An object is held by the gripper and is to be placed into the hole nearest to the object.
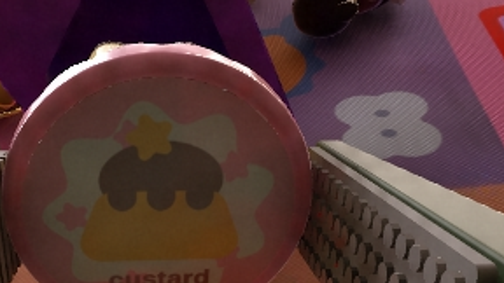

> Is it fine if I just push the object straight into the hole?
No. Tilt the object's back end 8° further from the camera, pivoting on its leading end. Then guide it straight in.
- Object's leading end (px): (147, 123)
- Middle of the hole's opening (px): (142, 79)
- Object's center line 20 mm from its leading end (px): (152, 160)
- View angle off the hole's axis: 26°
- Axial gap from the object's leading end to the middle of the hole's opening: 23 mm
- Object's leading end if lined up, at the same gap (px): (147, 125)
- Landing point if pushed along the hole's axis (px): (142, 76)
